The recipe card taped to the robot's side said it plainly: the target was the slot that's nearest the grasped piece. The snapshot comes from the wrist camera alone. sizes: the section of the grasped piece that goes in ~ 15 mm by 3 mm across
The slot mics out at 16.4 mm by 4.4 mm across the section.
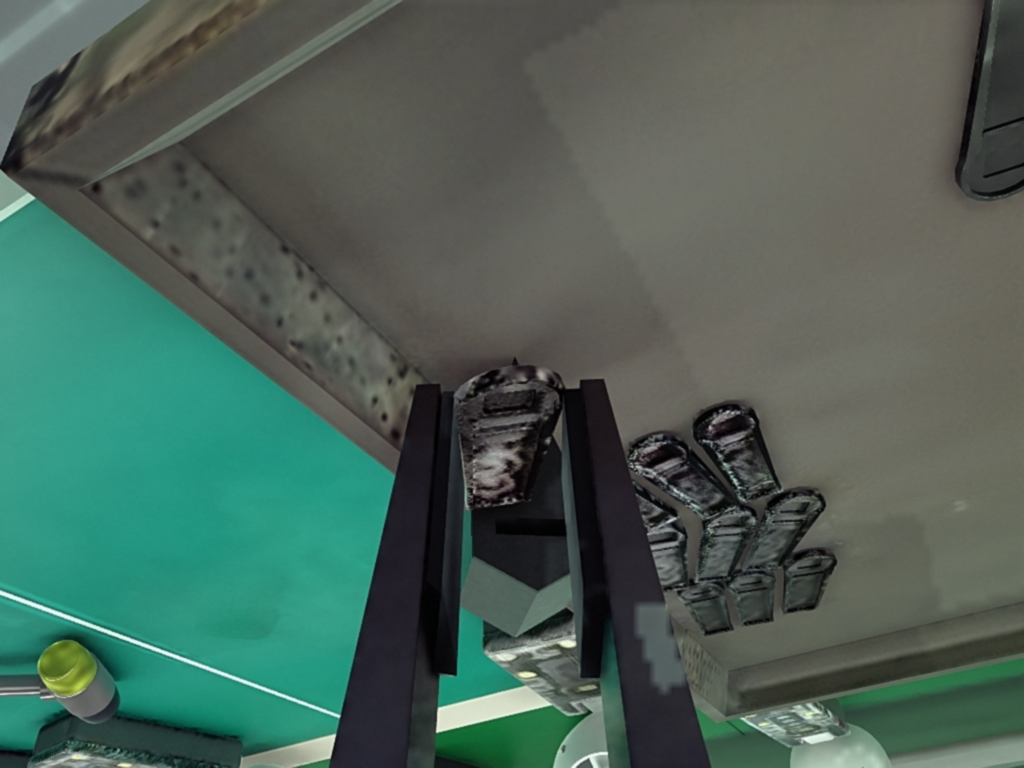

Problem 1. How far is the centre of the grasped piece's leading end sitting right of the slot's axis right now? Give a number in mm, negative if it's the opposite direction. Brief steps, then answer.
Leading end at (497,499), slot at (531,526)
Gap along the axis ≈ 2.1 mm
Pushed straight in, it lands at (496,504)
Its miss has a component of 41.0 px left
Scale that way ≈ 4.46 px/mm
Offset = 41.0 / 4.46 = 9.2 mm
So: -9.2

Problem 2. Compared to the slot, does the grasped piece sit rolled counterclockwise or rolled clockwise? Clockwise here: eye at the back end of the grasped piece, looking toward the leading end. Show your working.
Across its leading end, its midline runs from (465,504) to (529,494)
Matched to the slot, that would run from (465,500) to (530,499)
So it's rolled about 8° counterclockwise
So: Counterclockwise

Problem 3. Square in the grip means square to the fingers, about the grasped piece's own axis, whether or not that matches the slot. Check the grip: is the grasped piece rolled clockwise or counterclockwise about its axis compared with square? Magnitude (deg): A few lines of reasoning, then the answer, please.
Across its leading end, its midline runs from (465,504) to (529,494)
Square in the fingers, that would run from (465,499) to (530,499)
So it's rolled about 9° counterclockwise
So: 9 degrees counterclockwise

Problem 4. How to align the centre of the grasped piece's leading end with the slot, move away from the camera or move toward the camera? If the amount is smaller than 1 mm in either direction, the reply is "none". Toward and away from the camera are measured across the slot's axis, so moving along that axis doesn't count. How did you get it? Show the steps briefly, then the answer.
Leading end at (497,499), slot at (531,526)
Gap along the axis ≈ 2.1 mm
Pushed straight in, it lands at (496,504)
Its miss has a component of 7.2 px away from the camera
Scale that way ≈ 3.79 px/mm
Offset = 7.2 / 3.79 = 1.9 mm
So: Toward

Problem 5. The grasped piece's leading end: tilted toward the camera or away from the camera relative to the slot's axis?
Away

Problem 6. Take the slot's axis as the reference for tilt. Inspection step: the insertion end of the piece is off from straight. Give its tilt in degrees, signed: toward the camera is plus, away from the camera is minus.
-13°

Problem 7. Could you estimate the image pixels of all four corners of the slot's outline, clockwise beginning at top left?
(494,516), (565,519), (568,536), (496,534)

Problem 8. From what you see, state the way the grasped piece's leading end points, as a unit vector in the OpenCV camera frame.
[-0.06, 0.50, 0.87]
